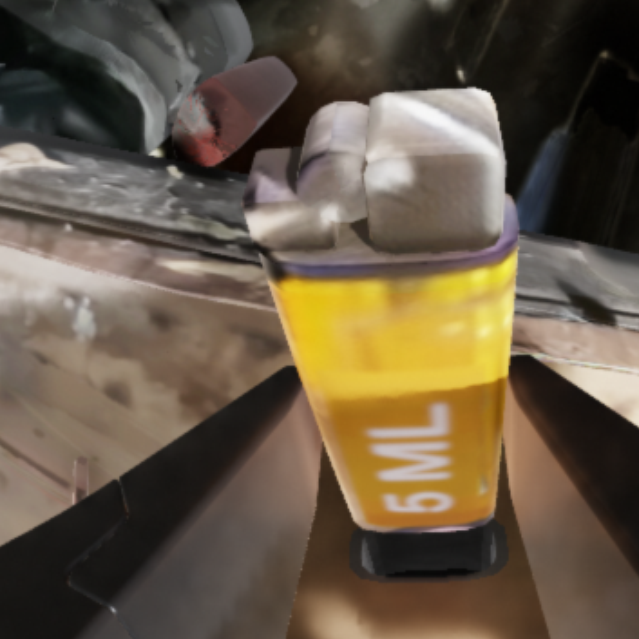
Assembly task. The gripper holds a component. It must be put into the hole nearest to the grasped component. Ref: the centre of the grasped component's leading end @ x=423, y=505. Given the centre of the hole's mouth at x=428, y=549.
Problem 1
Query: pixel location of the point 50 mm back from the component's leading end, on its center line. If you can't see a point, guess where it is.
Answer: x=402, y=348
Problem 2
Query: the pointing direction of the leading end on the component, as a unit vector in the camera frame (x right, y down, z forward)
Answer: [0.04, 0.73, 0.68]
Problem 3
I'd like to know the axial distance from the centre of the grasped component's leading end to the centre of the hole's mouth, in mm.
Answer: 18.9 mm
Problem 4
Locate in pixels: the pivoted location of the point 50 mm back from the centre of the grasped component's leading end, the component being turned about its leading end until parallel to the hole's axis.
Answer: x=400, y=310
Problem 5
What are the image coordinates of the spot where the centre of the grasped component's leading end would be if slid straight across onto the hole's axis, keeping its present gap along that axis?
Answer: x=422, y=505
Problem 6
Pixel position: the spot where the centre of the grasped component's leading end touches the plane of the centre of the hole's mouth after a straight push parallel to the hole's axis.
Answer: x=429, y=549
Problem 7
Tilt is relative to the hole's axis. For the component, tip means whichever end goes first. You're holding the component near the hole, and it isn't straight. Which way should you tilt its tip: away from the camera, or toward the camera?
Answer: toward
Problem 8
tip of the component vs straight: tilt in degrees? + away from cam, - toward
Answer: +7°
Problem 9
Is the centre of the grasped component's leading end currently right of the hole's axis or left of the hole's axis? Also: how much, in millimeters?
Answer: right, 0.2 mm
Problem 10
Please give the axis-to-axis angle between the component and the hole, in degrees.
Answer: 7°
